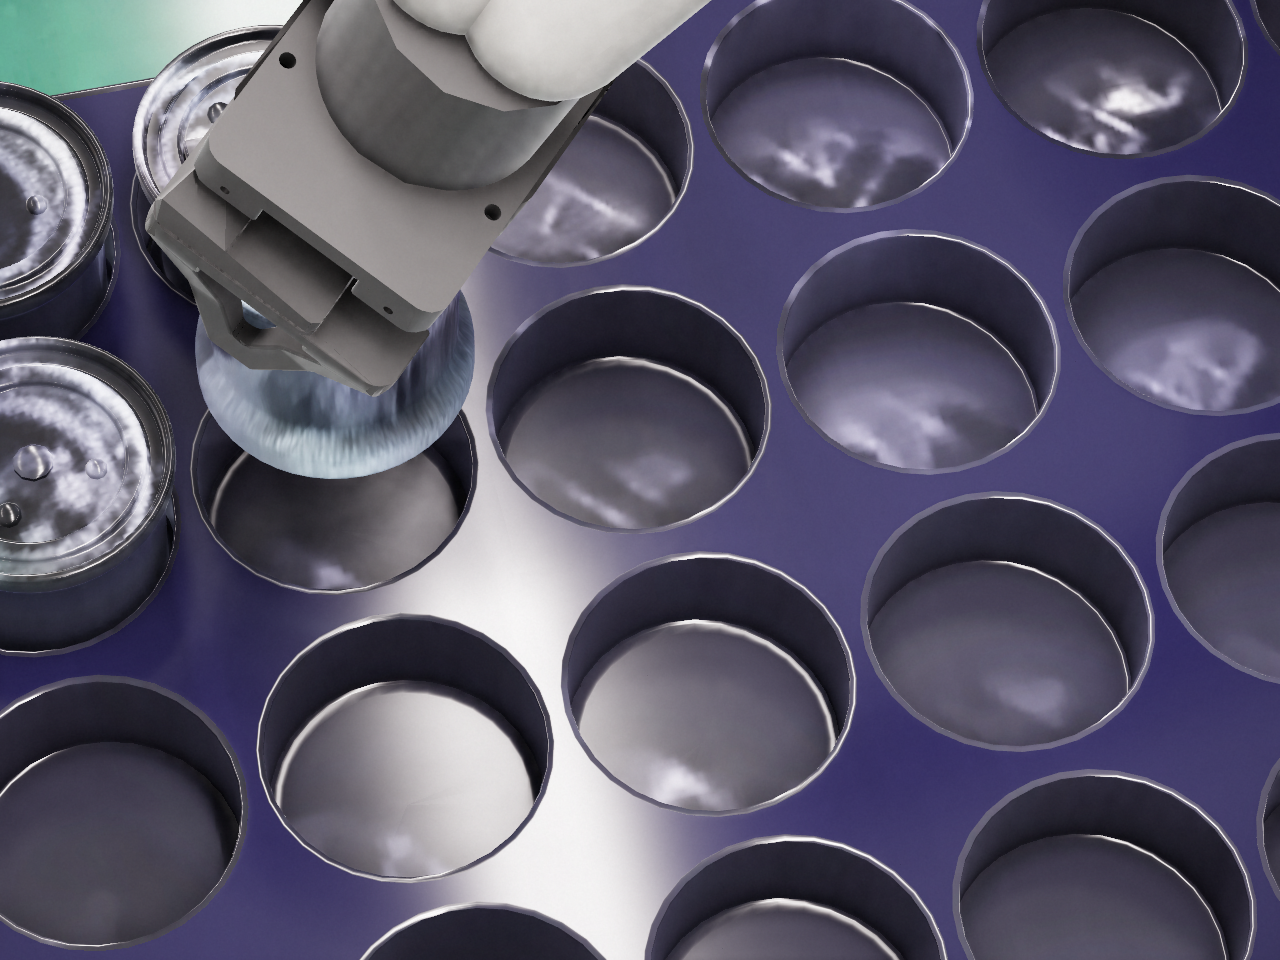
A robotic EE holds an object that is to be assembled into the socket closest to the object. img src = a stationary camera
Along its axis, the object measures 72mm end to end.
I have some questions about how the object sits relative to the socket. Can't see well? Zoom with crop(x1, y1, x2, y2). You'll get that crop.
crop(80, 110, 630, 660)
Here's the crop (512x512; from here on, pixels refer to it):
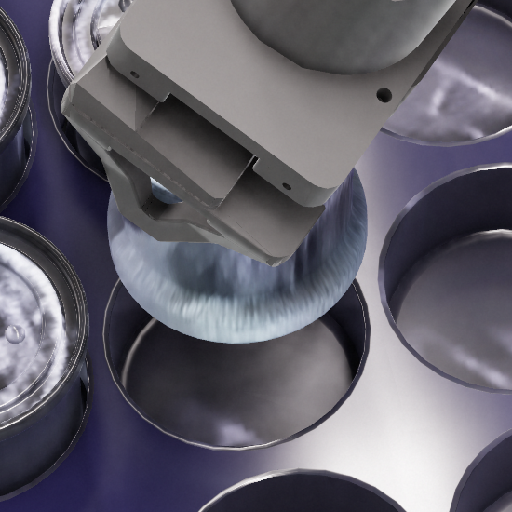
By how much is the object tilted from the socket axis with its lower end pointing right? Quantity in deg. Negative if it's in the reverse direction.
0
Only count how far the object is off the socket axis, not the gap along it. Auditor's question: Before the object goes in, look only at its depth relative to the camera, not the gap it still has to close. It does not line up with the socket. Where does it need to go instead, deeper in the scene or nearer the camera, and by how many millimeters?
Nearer the camera, 9.1 mm
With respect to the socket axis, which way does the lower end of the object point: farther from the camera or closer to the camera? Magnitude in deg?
0°
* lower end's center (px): (238, 234)
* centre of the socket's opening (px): (237, 331)
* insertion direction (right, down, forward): [-0.03, 0.50, 0.87]
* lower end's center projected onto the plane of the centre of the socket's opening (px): (241, 303)
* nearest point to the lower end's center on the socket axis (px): (234, 262)
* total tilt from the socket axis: 0°
